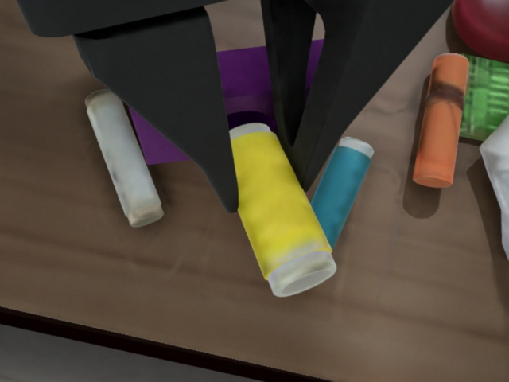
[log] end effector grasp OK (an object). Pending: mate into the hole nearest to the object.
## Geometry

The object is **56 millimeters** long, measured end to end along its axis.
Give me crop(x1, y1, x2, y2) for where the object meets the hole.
crop(110, 70, 410, 370)
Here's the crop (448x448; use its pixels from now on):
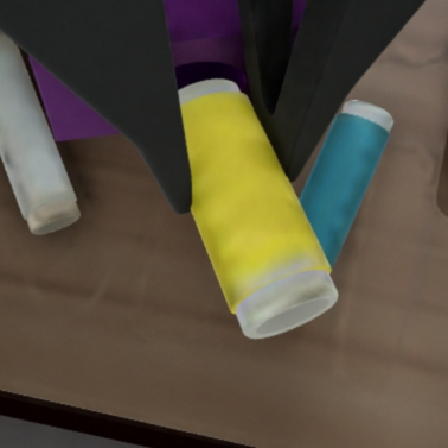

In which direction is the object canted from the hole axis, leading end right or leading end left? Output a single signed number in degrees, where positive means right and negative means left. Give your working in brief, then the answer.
Leading end at (197, 97)
50 mm back along its center line: (284, 289)
If it were straight, that would be at (223, 283)
The difference has a component of 60.9 px right
At about 5.65 px/mm, that's 60.9 / 5.65 = 10.8 mm
Its back end leans asin(10.8 / 50) = 12° that way, so its leading end points left
Answer: -12

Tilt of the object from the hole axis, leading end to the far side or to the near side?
Near side

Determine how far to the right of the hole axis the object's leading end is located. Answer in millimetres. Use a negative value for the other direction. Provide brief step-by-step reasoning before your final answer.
Leading end at (197, 97), hole at (198, 85)
Gap along the axis ≈ 4.3 mm
Pushed straight in, it lands at (195, 85)
Its miss has a component of 3.3 px left
Scale that way ≈ 4.41 px/mm
Offset = 3.3 / 4.41 = 0.7 mm
Answer: -0.7
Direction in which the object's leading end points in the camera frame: [-0.33, -0.76, 0.56]
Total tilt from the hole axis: 15°
